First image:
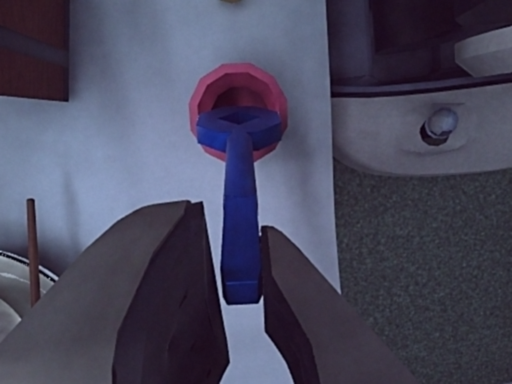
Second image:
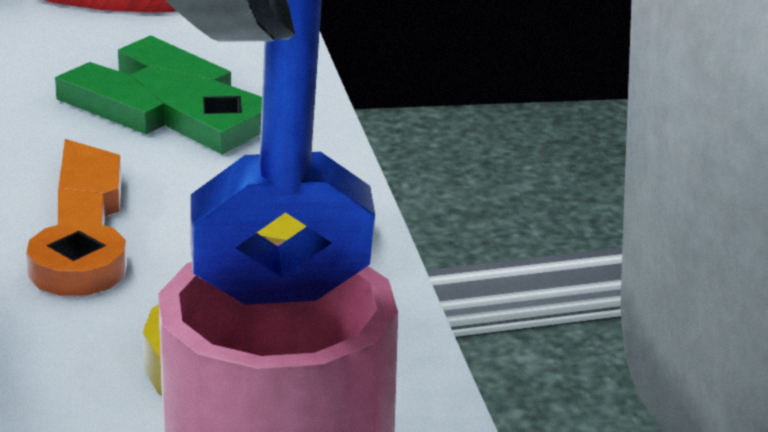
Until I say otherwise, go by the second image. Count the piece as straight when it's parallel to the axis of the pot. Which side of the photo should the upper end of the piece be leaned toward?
The left.

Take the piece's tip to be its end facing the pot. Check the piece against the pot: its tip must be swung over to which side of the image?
Right

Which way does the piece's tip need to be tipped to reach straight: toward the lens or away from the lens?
Toward the lens, by 18°.

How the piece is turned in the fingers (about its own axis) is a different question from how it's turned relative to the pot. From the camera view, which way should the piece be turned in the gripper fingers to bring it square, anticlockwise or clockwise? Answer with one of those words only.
anticlockwise

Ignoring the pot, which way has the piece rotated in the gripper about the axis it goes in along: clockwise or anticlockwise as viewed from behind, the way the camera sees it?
clockwise

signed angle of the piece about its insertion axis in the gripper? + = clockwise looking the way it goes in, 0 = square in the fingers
+2°
